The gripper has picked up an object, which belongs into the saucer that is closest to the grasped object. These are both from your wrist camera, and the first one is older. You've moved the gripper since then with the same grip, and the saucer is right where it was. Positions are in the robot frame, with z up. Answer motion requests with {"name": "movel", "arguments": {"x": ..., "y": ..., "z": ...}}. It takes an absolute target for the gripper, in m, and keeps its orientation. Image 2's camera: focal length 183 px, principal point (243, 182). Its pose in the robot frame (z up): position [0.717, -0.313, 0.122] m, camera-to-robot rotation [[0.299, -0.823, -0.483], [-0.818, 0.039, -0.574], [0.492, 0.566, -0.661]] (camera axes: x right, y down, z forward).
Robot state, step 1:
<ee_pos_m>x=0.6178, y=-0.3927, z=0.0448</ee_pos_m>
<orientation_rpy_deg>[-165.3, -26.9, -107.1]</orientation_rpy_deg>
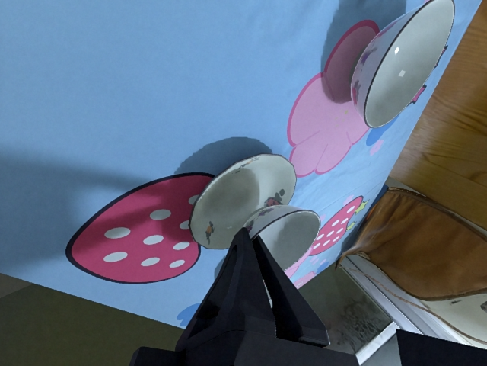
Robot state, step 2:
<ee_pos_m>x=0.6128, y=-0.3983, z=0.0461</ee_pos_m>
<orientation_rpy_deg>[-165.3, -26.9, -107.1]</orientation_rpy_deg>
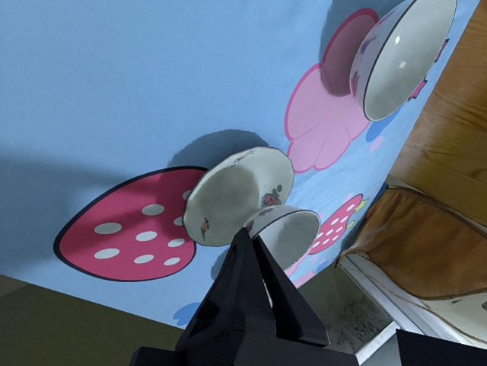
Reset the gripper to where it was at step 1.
{"name": "movel", "arguments": {"x": 0.6178, "y": -0.3927, "z": 0.0448}}
